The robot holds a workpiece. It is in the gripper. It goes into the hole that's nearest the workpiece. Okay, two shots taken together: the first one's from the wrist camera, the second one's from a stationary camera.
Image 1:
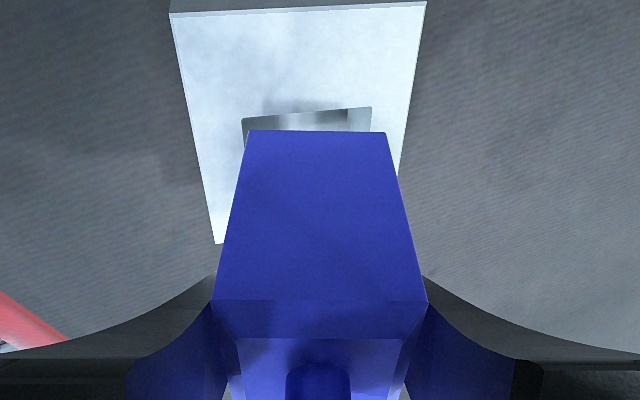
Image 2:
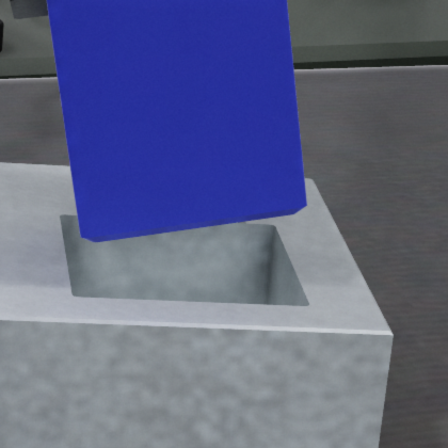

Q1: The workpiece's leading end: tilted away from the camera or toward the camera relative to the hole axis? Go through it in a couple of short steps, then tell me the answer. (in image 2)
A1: If it were straight, the workpiece would be seen about 71° from end-on
It's seen about 70° from end-on
Its rear end leans 71 - 70 = 1° toward the camera, so its leading end points away from the camera
Final answer: away
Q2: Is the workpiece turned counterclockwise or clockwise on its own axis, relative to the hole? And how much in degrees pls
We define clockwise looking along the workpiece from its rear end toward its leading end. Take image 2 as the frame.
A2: clockwise, 1°
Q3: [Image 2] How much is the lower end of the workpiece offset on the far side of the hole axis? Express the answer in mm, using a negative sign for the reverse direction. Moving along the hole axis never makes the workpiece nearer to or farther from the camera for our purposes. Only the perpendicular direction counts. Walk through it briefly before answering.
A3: Image 2: leading end at [184, 194], hole at [179, 258]
Image 1: leading end at [316, 182], hole at [308, 166]
Let g be the gap along the axis, d the offset away from image 2's camera, and s the offset to the right in image 2
s ≈ -0.2 mm
In image 2 it looks 13.5 mm out along the axis: 0.94 g + 0.35 d = 13.5
In image 1 it looks 6.2 mm out along the axis: 0.61 g - 0.73 d + 0.31 s = 6.2
Solving: g = 13.4 mm, d = 2.6 mm
Final answer: 2.6
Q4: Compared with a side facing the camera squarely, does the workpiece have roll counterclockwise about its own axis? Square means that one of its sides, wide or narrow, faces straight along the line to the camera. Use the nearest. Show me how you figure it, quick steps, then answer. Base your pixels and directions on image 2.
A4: Across its leading end, its midline runs from [78, 209] to [289, 179]
Square to the camera, that would run from [78, 206] to [290, 181]
So it's rolled about 3° counterclockwise
Final answer: yes
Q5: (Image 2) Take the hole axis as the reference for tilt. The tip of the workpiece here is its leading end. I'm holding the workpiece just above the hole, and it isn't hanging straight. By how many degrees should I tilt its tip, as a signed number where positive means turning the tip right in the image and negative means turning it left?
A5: -12°
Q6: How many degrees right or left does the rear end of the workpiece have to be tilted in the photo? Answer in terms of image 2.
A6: 12° right.
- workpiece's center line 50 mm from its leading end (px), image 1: [317, 292]
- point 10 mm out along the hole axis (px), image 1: [313, 181]
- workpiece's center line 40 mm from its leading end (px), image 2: [162, 9]
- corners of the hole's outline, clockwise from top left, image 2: [59, 214], [274, 224], [310, 306], [72, 296]
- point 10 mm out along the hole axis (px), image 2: [184, 213]
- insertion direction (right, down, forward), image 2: [-0.11, 0.93, 0.34]
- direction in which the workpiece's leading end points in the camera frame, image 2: [0.10, 0.92, 0.37]
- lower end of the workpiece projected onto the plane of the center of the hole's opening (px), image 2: [179, 254]
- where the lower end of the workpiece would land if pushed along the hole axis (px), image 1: [308, 161]
